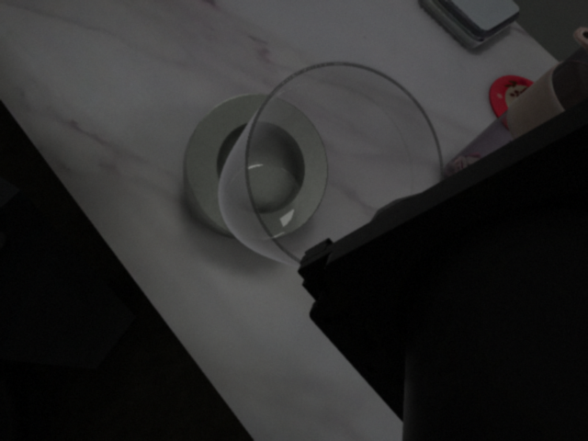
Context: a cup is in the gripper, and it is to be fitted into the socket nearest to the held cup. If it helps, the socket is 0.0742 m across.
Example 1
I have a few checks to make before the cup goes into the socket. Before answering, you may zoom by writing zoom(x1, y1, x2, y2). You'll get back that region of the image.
zoom(140, 50, 420, 330)
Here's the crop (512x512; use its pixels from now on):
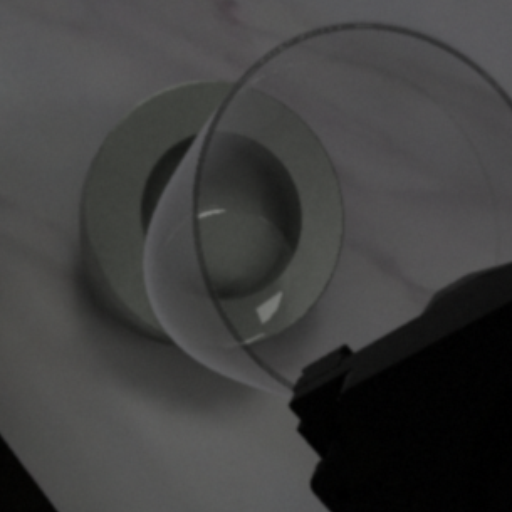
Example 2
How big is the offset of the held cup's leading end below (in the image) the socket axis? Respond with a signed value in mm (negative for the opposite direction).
+25.6
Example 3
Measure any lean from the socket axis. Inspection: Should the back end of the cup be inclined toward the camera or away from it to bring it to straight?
The back end should be inclined 4° away from the camera.
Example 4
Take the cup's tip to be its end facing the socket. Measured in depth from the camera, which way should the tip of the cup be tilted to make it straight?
Toward the camera
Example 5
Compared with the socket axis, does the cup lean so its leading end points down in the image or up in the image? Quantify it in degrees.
down, 4°
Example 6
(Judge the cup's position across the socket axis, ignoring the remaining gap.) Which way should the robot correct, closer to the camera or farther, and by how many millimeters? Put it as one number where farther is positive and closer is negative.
+7.3 mm
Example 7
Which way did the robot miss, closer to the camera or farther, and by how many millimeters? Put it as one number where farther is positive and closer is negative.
-7.3 mm
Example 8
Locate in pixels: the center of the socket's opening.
(225, 216)
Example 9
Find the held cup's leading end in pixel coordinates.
(226, 276)
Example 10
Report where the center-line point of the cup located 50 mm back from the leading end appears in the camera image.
(257, 265)
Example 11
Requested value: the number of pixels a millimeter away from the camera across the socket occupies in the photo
2.2
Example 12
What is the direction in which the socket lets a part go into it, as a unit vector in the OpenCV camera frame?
[-0.38, -0.03, 0.93]
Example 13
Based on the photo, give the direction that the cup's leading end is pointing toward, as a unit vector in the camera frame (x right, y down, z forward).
[-0.30, 0.03, 0.95]
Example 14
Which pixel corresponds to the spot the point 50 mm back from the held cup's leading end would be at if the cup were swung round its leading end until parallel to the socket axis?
(267, 273)
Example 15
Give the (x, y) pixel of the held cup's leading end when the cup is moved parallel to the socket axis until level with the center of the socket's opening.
(221, 276)
